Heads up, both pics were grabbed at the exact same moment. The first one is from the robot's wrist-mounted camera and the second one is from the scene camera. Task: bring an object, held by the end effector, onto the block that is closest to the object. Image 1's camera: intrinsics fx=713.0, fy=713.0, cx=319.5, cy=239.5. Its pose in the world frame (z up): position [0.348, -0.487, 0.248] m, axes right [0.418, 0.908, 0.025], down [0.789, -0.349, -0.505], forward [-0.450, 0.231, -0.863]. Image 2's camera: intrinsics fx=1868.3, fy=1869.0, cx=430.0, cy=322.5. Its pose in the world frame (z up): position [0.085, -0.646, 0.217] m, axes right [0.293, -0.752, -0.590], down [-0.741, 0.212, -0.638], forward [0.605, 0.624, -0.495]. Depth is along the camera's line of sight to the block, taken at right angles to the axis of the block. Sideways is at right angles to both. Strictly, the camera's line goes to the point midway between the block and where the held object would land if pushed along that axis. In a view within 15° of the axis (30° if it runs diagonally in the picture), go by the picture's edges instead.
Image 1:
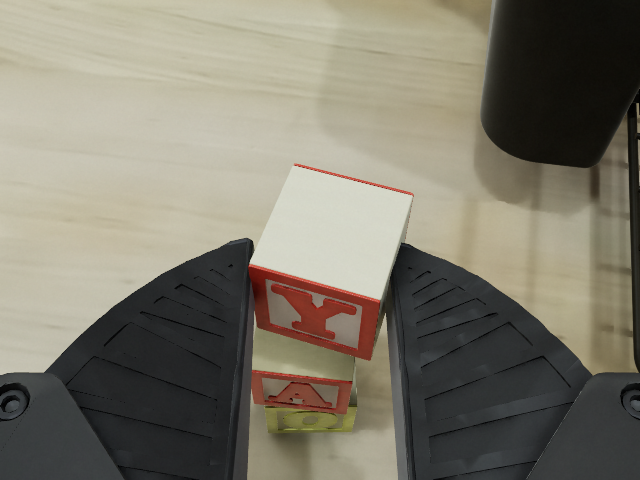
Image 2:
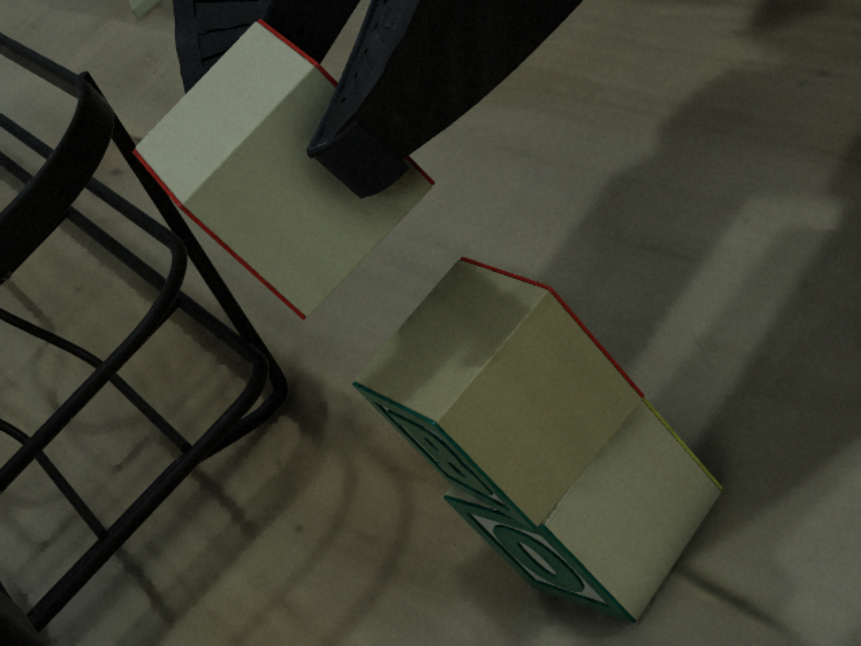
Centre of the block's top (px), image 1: (306, 327)
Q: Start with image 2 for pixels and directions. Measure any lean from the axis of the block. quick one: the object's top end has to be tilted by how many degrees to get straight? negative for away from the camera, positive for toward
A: -2°
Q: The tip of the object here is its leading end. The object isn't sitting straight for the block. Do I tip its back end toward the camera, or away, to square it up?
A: Away
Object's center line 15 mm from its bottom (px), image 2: (279, 165)
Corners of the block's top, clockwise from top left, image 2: (460, 254), (552, 285), (433, 426), (349, 383)
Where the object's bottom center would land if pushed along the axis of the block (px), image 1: (327, 333)
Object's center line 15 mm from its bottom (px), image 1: (332, 262)
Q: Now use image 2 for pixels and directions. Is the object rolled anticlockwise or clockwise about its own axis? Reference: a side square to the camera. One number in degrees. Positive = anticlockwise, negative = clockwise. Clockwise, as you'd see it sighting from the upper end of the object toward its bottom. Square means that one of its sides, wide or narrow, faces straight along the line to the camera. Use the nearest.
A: 0
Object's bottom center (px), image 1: (331, 293)
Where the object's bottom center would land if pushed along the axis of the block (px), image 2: (433, 324)
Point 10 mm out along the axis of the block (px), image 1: (307, 313)
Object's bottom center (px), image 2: (339, 223)
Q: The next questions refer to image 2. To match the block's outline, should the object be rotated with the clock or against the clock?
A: against
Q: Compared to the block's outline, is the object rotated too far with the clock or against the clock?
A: with
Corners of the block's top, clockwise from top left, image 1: (263, 275), (362, 286), (353, 384), (247, 372)
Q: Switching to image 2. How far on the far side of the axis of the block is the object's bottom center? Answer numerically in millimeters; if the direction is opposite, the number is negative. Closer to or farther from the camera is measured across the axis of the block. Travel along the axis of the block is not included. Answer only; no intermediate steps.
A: 6
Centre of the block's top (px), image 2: (447, 336)
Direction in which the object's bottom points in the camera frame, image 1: [-0.01, 0.56, 0.83]
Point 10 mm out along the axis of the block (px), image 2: (412, 297)
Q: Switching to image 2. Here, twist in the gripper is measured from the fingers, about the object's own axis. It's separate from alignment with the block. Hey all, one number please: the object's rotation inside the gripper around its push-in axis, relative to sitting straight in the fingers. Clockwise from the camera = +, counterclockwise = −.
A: 18°
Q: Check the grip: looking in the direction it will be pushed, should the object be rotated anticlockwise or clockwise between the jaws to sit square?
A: It should be rotated anticlockwise between the jaws.
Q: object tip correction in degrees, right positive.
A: -3
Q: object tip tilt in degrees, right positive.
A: 3
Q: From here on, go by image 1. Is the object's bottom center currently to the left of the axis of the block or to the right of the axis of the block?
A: Right
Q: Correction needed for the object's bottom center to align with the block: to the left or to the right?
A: Left
